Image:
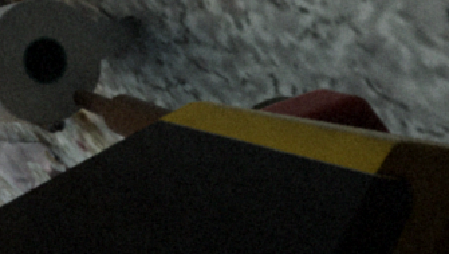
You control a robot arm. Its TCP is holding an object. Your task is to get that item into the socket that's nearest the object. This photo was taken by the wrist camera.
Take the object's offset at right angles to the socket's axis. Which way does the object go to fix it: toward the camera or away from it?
Toward the camera, 7 mm.

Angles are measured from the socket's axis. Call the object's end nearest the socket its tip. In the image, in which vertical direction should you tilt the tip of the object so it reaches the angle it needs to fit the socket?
Down

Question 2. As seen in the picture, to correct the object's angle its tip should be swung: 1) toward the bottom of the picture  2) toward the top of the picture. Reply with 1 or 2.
1

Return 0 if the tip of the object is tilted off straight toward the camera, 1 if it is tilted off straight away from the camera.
1

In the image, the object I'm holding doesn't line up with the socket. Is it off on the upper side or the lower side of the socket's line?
lower

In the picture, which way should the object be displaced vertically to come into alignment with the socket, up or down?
Up
